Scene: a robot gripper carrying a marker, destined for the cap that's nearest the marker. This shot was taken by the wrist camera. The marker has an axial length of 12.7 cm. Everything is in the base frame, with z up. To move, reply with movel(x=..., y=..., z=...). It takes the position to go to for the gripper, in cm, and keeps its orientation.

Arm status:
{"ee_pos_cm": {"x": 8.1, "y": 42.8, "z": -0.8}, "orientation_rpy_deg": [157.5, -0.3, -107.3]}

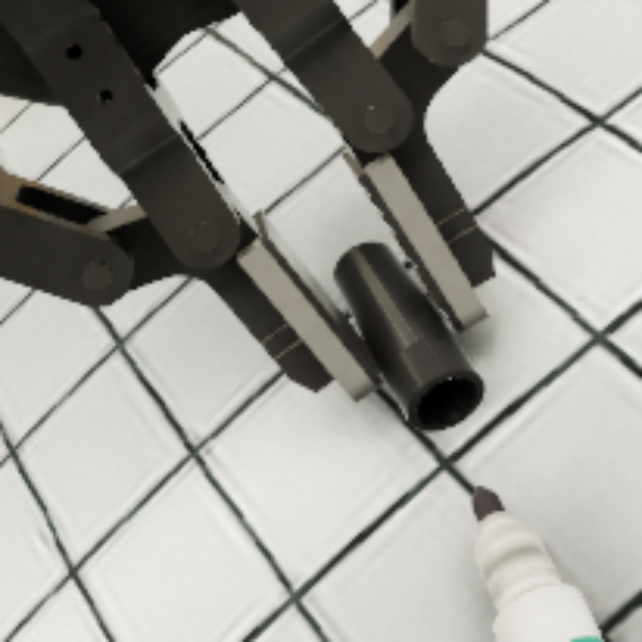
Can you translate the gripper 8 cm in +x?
movel(x=16.1, y=42.8, z=-0.8)
